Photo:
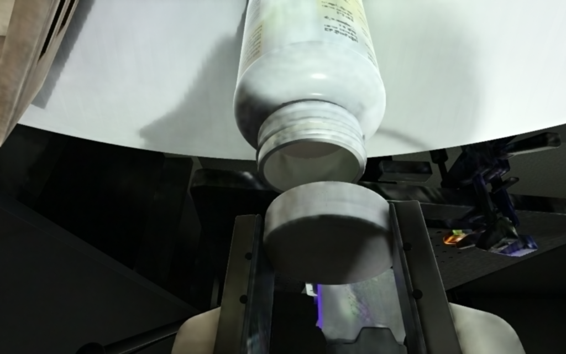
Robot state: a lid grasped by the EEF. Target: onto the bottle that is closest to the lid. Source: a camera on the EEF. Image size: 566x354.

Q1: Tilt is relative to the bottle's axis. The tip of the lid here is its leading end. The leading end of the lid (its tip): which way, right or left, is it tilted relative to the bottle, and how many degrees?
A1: Right, 2°
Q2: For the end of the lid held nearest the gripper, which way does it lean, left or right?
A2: left
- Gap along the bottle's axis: 15.7 mm
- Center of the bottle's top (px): [310, 172]
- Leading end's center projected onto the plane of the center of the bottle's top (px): [324, 182]
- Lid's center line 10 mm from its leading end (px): [328, 252]
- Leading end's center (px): [327, 223]
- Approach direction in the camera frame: [0.01, -0.83, 0.55]
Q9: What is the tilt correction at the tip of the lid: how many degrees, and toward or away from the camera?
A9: 11° toward the camera
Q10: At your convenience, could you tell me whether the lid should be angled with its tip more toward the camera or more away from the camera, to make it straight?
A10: Toward
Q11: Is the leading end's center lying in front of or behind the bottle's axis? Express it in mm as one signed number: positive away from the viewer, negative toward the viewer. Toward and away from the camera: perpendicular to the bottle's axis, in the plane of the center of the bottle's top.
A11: 6.5
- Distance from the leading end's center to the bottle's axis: 7.8 mm
